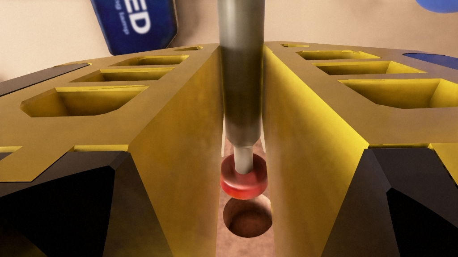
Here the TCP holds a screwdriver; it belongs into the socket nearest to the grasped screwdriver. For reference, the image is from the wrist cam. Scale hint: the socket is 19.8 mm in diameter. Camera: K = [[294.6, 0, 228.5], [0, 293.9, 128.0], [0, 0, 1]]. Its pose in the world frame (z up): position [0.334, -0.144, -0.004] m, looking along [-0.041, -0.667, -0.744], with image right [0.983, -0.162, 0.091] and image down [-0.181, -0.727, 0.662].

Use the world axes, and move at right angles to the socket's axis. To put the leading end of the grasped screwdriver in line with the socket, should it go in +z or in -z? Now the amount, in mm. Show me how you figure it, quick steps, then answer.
Move right ≈ 0.0 mm, along [1.00, -0.04, 0.01]
Move away from the camera ≈ -0.1 mm, along [0.01, 0.00, -1.00]
z: 0.0 × 0.01 + -0.1 × -1.0 = 0.1 mm
Final answer: +z, 0.1 mm

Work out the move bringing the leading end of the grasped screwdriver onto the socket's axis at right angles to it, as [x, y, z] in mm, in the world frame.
[0.0, 0.0, 0.1]

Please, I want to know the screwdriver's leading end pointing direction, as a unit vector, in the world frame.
[-0.12, -0.99, 0.06]

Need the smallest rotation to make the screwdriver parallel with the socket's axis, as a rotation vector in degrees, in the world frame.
[3, 0, 5]

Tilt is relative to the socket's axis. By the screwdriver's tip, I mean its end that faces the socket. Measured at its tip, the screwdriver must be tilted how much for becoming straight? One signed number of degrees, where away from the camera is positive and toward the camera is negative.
+3°

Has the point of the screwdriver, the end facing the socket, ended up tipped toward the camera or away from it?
Toward the camera

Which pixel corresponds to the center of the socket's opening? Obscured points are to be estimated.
(248, 213)

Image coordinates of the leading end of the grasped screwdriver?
(244, 181)

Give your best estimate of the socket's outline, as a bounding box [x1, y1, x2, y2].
[222, 191, 275, 237]

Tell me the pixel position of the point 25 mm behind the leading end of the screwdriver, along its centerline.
(242, 122)

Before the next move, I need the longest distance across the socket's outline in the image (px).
52 px

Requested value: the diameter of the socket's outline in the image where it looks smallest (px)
46 px

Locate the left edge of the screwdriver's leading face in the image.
(219, 183)

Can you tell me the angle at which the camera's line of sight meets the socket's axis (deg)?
32°

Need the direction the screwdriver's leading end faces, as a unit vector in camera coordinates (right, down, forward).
[0.04, 0.78, 0.62]

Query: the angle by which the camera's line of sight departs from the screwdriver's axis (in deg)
41°

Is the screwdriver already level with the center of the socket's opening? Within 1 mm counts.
No

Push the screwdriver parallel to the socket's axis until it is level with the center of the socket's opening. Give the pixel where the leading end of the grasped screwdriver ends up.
(248, 212)

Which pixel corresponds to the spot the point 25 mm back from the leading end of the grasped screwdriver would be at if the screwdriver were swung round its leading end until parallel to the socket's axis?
(236, 126)

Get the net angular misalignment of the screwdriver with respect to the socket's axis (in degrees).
6°
